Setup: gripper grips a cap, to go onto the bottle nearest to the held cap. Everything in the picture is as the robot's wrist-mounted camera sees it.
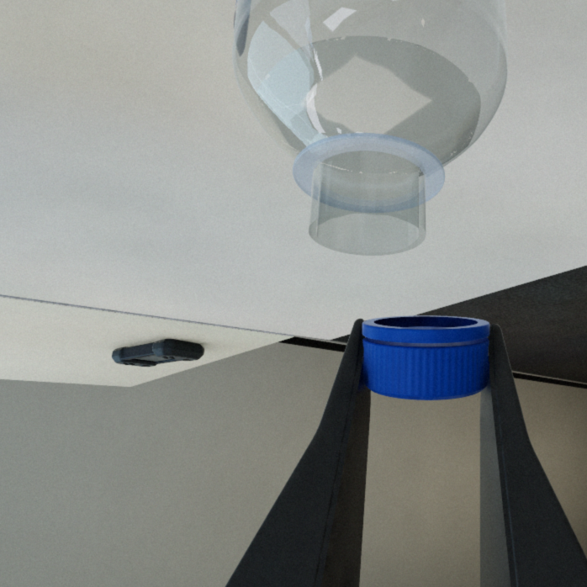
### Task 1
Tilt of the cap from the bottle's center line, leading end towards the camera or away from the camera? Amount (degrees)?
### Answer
19.2° towards
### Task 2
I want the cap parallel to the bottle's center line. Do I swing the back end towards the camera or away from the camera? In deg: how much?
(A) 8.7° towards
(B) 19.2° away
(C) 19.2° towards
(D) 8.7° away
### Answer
C
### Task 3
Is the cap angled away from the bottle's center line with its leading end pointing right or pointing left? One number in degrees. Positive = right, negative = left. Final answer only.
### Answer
-0.7
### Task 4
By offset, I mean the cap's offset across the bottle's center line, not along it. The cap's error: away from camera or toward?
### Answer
Away from the camera.
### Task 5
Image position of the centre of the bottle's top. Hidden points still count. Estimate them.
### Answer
(367, 235)
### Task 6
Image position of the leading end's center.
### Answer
(425, 321)
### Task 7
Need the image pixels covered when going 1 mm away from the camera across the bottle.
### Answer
1.9
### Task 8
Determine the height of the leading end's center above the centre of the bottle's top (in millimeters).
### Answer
12.9
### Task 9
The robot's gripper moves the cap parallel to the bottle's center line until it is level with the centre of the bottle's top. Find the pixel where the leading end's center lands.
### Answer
(425, 270)
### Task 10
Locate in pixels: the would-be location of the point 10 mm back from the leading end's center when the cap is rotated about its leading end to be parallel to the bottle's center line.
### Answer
(425, 363)
